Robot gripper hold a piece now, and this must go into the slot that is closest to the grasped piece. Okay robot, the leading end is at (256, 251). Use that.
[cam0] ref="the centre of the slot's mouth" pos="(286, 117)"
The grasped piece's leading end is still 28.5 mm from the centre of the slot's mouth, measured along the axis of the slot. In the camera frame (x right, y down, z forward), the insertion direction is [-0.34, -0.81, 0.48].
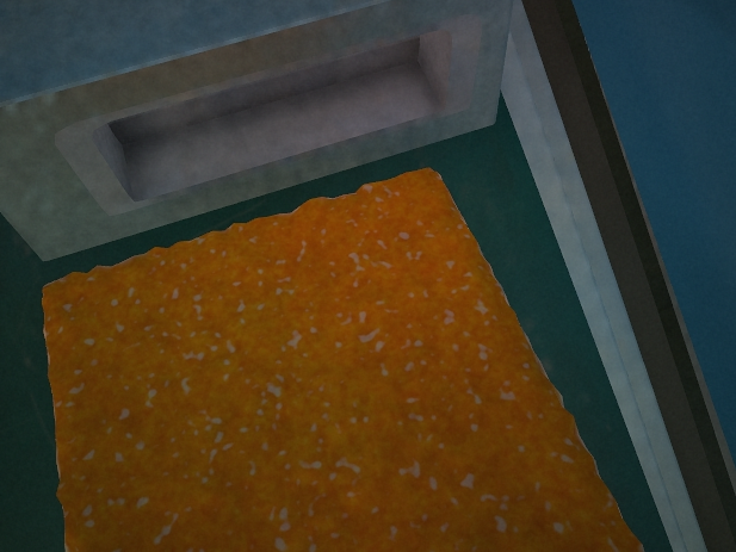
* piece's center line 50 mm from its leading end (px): (341, 522)
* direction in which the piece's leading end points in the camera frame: [-0.33, -0.78, 0.54]
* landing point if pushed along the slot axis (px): (220, 136)

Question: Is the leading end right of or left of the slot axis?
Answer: left

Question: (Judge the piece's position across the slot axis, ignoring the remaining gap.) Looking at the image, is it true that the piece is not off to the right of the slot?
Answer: Yes

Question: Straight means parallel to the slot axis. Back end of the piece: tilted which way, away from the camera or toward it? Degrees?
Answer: Toward the camera, 4°

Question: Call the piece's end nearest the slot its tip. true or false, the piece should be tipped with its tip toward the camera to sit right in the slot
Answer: true
